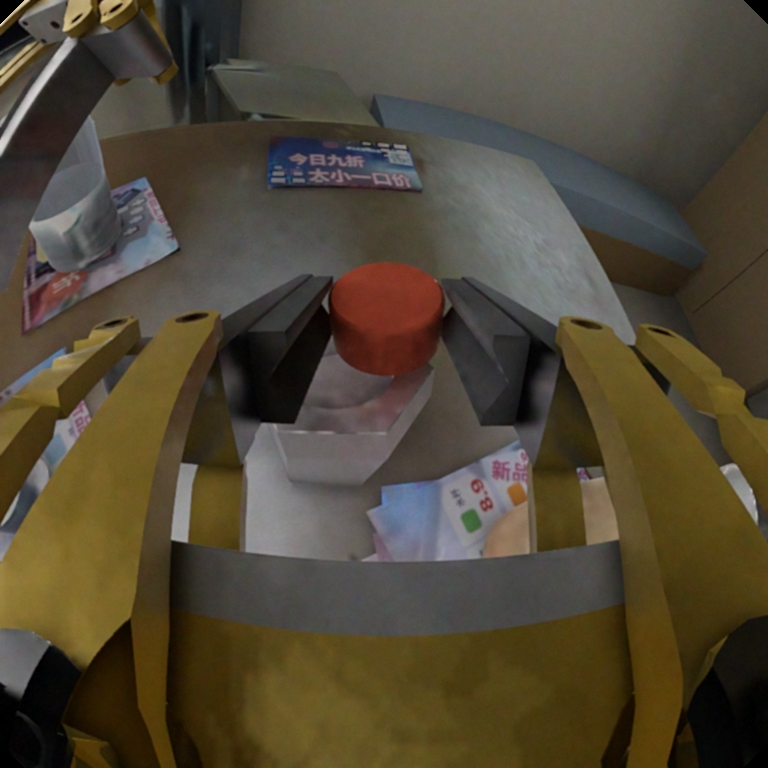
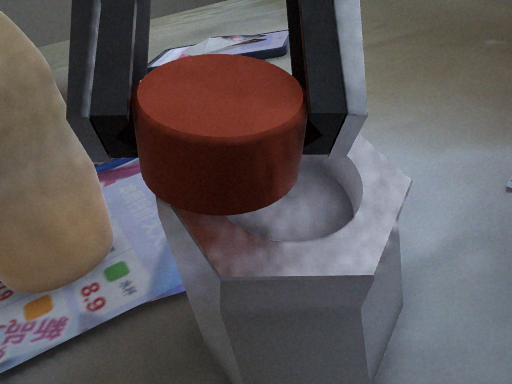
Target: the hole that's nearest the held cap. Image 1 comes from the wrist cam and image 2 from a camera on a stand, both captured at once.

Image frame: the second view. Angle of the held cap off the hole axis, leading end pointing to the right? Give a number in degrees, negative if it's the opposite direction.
0.8
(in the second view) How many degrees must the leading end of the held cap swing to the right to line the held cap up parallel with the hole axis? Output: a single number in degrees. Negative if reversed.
-0.8
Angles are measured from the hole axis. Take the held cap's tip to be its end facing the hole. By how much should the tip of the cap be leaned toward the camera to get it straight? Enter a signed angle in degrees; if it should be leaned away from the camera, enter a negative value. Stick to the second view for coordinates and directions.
-7.0°
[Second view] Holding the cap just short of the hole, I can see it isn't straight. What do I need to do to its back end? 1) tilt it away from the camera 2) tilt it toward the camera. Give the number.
2
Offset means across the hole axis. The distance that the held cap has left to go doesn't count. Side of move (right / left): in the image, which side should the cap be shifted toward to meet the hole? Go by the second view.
Right
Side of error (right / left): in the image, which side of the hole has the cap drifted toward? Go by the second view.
Left
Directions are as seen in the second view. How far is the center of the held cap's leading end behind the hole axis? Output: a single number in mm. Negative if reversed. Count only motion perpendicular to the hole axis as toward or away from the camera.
-7
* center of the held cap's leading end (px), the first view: (386, 334)
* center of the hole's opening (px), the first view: (339, 366)
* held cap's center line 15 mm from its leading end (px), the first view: (386, 303)
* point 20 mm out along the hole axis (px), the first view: (334, 325)
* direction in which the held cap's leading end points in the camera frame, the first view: [0.00, 0.61, 0.79]
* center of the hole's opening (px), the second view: (286, 179)
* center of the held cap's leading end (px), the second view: (221, 160)
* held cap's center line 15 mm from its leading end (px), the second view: (221, 109)
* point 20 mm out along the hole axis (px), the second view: (294, 124)
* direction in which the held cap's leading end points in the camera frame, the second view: [-0.05, 0.75, 0.66]
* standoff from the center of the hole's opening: 12 mm
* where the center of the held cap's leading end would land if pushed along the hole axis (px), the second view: (221, 192)
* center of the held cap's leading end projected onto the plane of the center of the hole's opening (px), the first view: (386, 358)
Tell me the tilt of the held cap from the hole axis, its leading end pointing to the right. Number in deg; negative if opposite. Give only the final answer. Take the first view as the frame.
0.6
